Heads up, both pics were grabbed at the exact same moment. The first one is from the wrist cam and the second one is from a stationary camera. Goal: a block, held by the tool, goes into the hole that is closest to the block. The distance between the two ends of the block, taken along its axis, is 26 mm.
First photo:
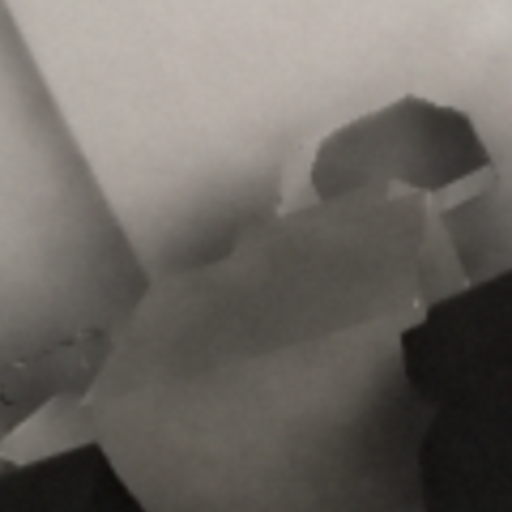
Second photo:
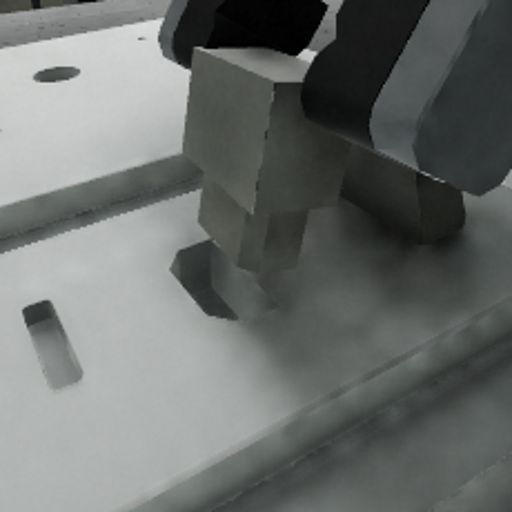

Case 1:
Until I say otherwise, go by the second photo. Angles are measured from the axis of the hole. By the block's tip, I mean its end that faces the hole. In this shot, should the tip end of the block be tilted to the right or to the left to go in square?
It should be tilted to the right.
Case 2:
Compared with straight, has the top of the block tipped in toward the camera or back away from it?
It has tipped 8 degrees back away from the camera.
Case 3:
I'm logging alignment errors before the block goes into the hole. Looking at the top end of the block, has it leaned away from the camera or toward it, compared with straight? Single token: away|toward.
away
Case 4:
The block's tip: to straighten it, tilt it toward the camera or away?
Away, by 8°.
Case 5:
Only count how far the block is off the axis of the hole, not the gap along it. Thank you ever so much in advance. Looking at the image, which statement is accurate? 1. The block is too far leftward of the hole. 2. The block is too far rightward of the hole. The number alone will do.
2
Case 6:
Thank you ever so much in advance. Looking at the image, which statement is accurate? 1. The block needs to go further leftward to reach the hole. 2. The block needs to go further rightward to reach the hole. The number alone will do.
1
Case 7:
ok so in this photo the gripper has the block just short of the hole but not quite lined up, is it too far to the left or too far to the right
too far to the right
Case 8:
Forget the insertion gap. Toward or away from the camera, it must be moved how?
Away from the camera
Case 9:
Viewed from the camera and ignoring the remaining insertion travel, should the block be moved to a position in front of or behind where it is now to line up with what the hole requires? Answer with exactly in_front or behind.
behind
